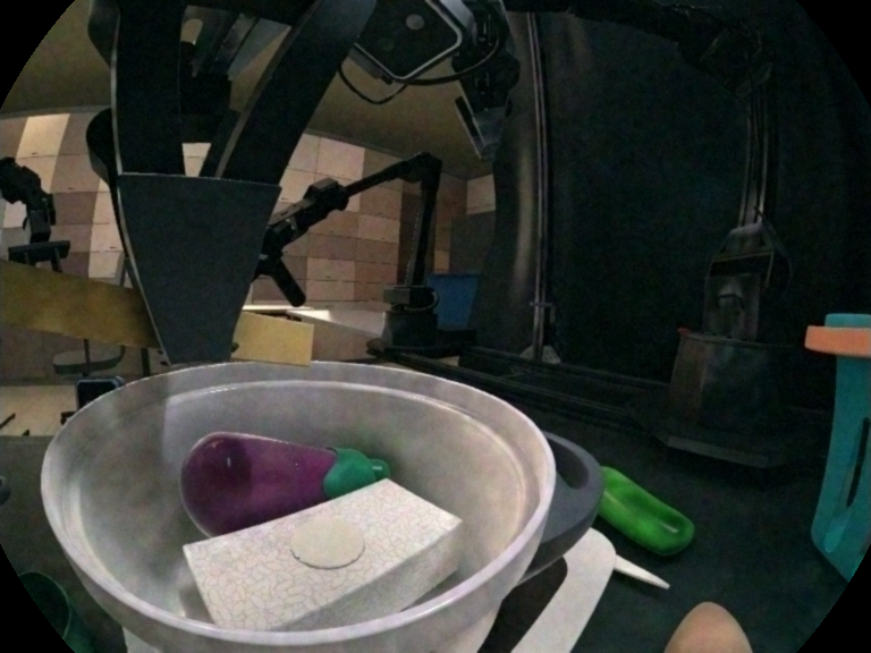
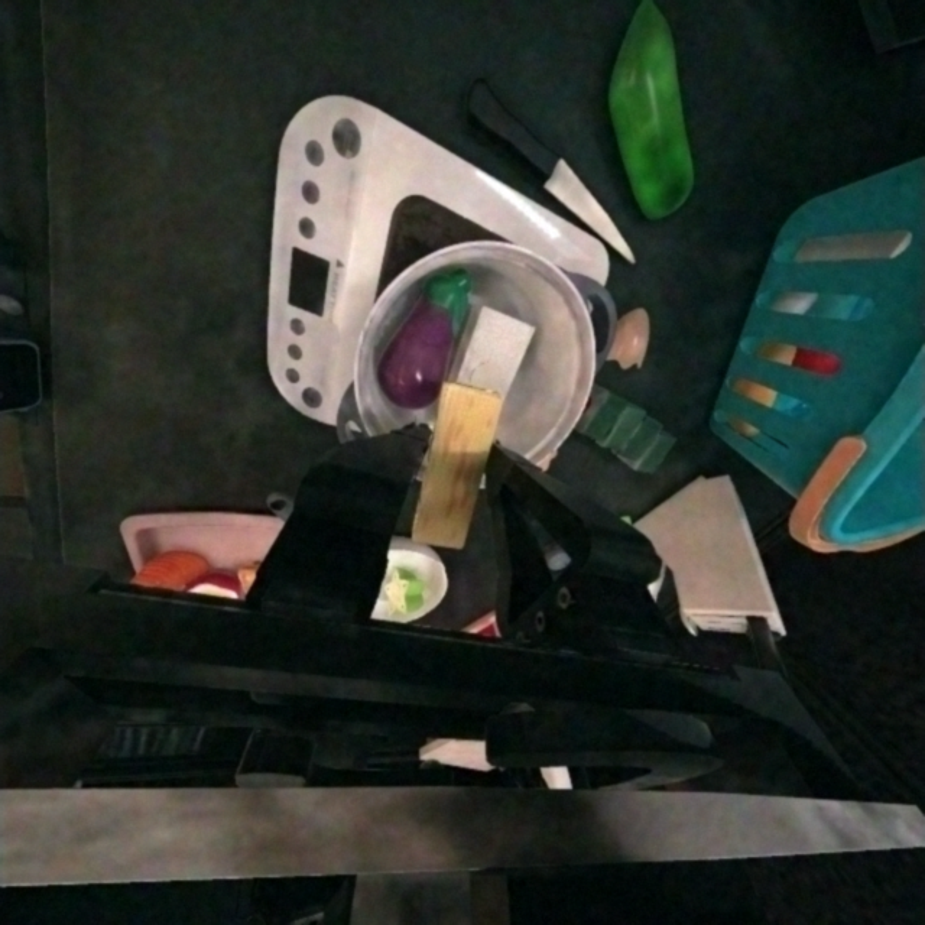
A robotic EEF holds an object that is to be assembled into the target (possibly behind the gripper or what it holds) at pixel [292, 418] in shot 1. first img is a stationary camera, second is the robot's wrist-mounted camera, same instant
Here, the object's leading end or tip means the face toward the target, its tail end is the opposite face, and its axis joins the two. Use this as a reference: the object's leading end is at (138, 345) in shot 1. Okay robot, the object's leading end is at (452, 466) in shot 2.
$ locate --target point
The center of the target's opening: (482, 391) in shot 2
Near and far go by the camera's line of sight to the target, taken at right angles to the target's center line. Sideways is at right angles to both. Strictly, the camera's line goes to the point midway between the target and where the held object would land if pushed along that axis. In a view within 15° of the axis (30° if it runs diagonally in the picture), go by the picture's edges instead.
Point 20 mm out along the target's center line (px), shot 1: (289, 333)
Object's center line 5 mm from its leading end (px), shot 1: (141, 321)
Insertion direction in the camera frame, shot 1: [-0.05, 0.99, 0.10]
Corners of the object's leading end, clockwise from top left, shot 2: (443, 379), (499, 392), (460, 538), (411, 531)
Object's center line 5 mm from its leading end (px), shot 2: (454, 470)
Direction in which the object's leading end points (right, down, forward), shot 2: [-0.12, -0.32, 0.94]
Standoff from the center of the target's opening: 18 mm
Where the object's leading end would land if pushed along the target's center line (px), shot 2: (447, 447)
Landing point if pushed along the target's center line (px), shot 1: (150, 431)
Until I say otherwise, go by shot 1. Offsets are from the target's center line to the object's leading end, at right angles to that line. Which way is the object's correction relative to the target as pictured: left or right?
Right
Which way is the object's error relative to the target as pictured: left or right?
Left
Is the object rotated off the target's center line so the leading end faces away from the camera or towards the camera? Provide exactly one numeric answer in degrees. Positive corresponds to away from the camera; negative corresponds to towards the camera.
-10
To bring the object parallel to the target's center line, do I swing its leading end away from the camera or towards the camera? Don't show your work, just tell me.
Away
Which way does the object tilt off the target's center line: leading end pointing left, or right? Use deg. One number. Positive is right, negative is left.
-9
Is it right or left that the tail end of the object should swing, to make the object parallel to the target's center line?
Left
